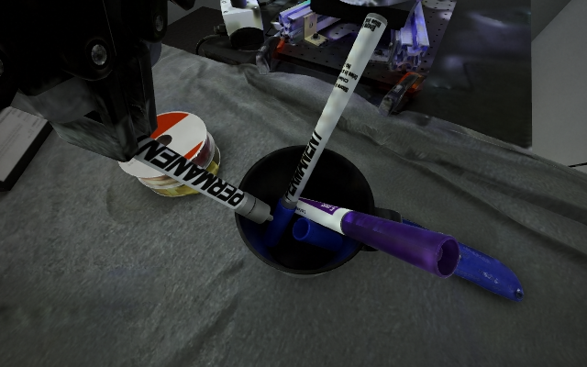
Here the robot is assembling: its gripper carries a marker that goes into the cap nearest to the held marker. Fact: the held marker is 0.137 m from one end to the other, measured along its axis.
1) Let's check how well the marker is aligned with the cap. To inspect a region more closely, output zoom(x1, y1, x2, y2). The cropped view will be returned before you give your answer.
zoom(230, 140, 380, 290)
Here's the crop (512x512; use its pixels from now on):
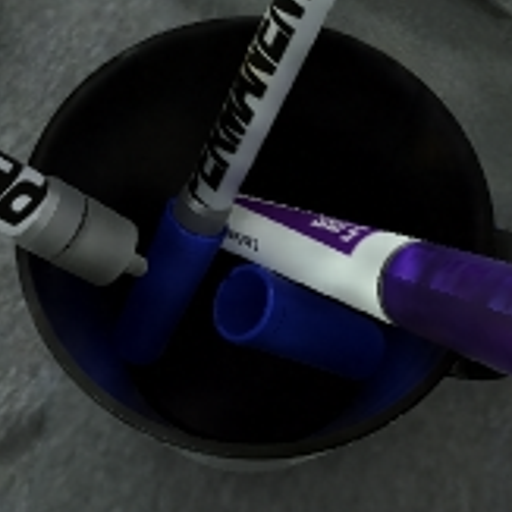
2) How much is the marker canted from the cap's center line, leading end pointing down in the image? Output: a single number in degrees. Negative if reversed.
6
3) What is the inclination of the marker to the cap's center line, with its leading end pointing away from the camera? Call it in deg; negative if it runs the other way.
-4
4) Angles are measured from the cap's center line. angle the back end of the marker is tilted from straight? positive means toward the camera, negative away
-4°
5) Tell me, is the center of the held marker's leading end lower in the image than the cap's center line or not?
Yes
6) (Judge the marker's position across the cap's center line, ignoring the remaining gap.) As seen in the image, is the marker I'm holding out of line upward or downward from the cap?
downward
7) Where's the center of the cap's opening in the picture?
(241, 301)
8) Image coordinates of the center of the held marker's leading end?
(145, 270)
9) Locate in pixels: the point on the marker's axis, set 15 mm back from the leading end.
(82, 235)
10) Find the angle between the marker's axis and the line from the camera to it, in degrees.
57
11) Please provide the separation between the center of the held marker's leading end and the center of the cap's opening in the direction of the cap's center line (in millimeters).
26.1
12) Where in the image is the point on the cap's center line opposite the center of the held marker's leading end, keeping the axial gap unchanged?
(150, 265)
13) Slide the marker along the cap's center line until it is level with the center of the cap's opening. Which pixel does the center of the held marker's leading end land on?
(236, 305)
